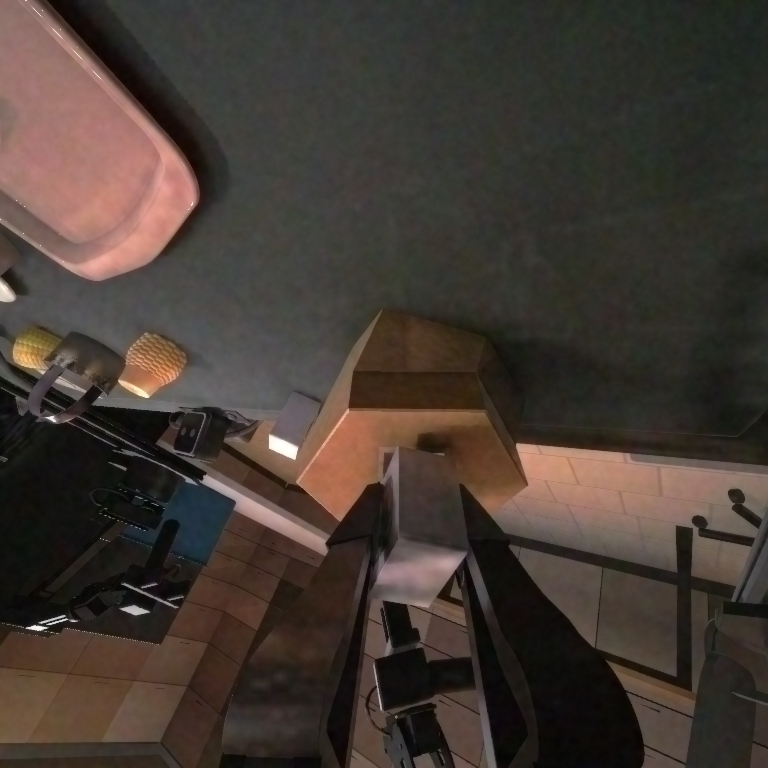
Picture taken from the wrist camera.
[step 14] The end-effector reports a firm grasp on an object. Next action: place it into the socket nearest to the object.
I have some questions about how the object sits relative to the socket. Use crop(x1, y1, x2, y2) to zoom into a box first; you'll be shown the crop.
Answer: crop(260, 340, 550, 630)
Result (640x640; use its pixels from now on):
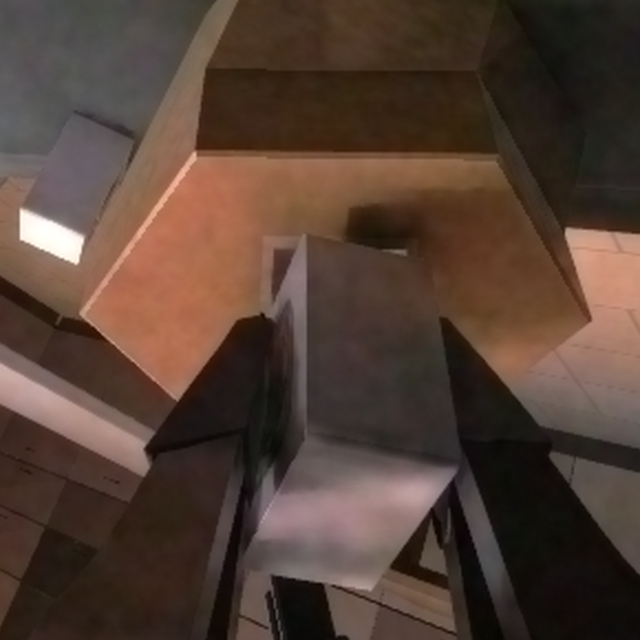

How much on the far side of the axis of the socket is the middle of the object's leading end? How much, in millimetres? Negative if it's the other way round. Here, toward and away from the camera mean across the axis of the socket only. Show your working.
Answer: Leading end at (332, 314), socket at (335, 319)
Gap along the axis ≈ 5.3 mm
Pushed straight in, it lands at (331, 290)
Its miss has a component of 29.6 px toward the camera
Scale that way ≈ 3.52 px/mm
Offset = 29.6 / 3.52 = 8.4 mm
So: -8.4

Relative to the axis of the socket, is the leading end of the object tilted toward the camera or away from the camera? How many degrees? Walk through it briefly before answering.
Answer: If it were straight, the object would be seen about 53° from end-on
It's seen about 50° from end-on
Its tail end leans 53 - 50 = 3° toward the camera, so its leading end points away from the camera
So: away, 3°

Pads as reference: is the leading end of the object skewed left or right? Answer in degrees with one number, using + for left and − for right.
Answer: 0

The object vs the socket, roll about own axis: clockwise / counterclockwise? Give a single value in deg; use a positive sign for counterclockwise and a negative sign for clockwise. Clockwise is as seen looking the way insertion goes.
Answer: -15

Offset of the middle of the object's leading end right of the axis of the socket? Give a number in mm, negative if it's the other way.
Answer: -0.4

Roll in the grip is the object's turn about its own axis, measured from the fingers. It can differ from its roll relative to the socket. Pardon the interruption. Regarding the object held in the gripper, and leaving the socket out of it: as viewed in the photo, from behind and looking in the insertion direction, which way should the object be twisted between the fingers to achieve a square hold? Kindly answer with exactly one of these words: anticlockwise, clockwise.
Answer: anticlockwise

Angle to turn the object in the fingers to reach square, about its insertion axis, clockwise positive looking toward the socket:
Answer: -17°

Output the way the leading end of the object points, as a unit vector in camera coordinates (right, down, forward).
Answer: [0.03, -0.58, 0.81]

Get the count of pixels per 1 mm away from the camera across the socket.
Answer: 3.4

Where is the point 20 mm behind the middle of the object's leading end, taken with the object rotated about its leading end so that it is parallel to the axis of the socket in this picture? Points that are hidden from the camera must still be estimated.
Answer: (337, 420)
